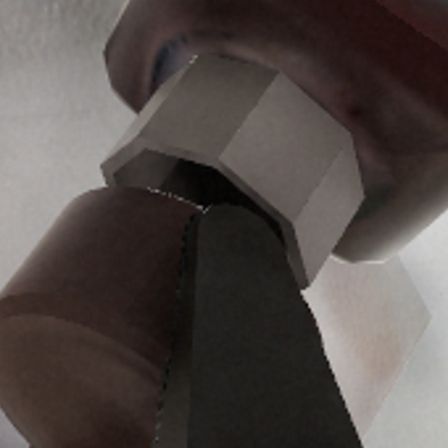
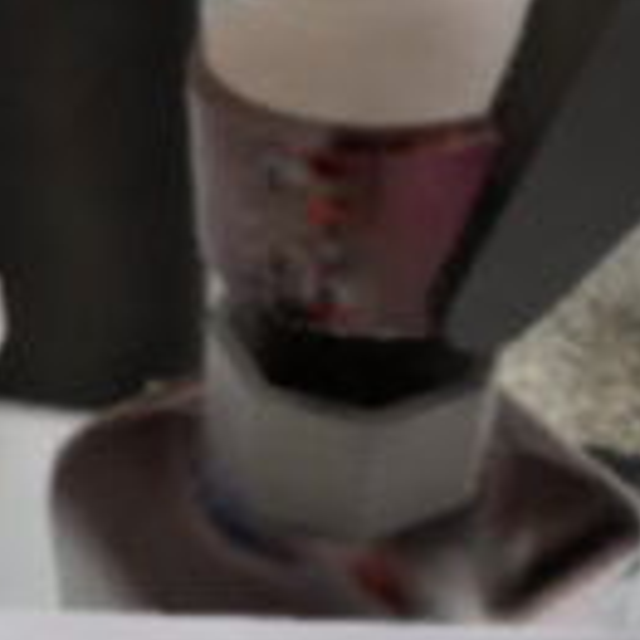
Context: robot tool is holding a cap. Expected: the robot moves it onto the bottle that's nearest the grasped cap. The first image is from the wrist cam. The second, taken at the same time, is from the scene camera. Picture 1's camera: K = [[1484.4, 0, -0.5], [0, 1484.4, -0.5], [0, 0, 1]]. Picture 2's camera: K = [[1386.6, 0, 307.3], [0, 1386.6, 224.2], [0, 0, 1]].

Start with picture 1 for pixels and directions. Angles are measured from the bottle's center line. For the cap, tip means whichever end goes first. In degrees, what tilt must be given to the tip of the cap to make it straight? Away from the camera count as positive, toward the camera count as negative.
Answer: -6°
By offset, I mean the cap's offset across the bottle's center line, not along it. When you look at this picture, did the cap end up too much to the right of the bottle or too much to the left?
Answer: right
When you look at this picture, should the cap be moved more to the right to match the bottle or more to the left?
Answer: left
